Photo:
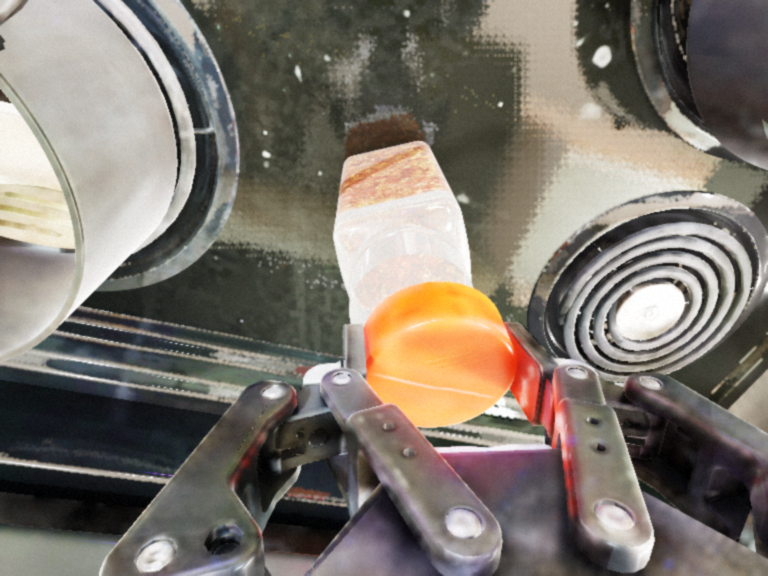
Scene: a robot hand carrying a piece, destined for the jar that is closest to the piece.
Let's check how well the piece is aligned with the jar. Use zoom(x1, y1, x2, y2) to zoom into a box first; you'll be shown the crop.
zoom(320, 240, 570, 490)
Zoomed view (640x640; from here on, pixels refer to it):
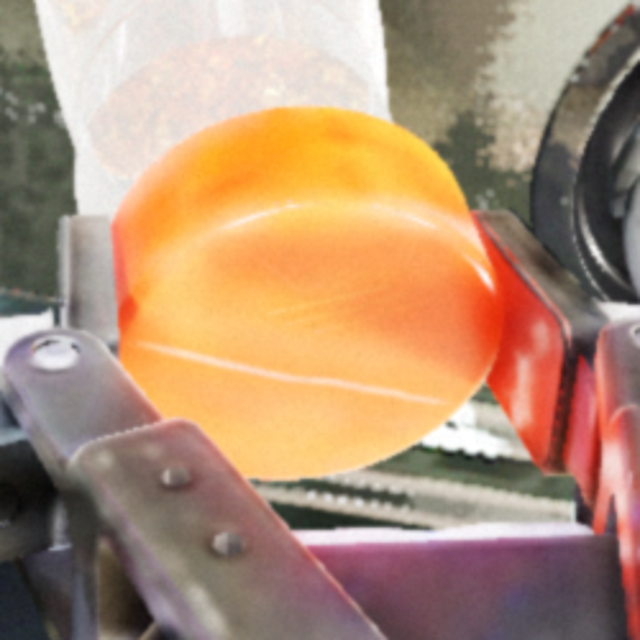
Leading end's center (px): (284, 252)
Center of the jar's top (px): (237, 181)
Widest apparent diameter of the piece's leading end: 364 px
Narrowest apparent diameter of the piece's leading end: 267 px
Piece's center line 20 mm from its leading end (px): (306, 349)
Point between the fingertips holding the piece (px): (282, 261)
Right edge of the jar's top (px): (401, 152)
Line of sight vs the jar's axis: 35°
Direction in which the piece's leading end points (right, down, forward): [-0.07, -0.58, 0.81]
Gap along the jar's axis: 6.1 mm
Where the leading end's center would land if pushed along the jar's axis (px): (279, 227)
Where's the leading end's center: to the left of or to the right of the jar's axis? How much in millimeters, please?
Right, 5.1 mm
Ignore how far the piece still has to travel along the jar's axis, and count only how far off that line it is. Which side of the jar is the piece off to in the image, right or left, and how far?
Right, 5.1 mm
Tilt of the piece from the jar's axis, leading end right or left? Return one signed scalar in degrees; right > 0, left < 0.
-1
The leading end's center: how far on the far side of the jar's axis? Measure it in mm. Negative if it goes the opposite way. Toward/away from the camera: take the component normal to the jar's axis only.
10.2
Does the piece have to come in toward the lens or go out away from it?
in
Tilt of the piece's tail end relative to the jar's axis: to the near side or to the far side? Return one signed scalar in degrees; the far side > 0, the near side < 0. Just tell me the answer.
4
